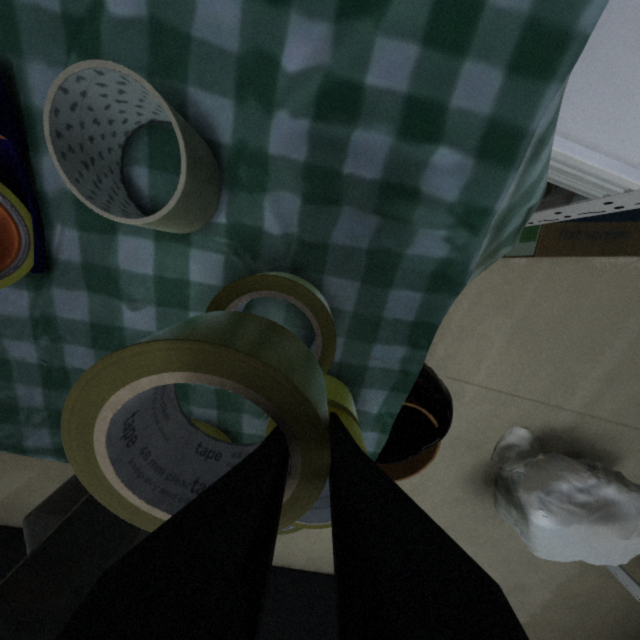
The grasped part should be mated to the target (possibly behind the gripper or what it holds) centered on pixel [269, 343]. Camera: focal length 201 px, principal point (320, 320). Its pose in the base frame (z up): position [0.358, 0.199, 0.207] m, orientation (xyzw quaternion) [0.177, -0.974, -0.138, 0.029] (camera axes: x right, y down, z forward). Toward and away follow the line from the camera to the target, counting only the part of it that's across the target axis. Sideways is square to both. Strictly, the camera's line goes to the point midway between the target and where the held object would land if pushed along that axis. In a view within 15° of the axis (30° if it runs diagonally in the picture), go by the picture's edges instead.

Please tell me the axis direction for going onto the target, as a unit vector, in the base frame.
[0.00, 0.00, -1.00]
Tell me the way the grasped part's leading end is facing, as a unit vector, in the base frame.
[0.01, 0.00, -1.00]
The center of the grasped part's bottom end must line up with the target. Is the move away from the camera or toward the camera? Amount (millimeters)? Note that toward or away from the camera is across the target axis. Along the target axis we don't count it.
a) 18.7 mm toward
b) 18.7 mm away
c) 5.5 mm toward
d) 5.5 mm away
a
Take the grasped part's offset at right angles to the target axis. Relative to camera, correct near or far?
Near
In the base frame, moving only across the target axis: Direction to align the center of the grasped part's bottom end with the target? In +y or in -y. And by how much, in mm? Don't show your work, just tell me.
18.4 mm -y
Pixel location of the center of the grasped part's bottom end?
(239, 395)
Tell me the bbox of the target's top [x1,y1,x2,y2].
[200, 274, 336, 400]
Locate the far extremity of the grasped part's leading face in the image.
(204, 453)
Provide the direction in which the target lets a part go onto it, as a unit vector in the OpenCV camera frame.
[-0.01, -0.28, 0.96]
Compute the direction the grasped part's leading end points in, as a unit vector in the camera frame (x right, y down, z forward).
[-0.01, -0.28, 0.96]
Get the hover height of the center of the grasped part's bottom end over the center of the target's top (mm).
45.1
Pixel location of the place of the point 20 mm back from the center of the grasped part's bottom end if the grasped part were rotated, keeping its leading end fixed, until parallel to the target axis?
(224, 419)
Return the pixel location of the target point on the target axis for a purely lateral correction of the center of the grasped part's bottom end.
(251, 372)
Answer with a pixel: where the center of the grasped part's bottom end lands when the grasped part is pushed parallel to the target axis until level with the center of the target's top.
(259, 361)
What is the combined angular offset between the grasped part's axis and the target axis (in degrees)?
0
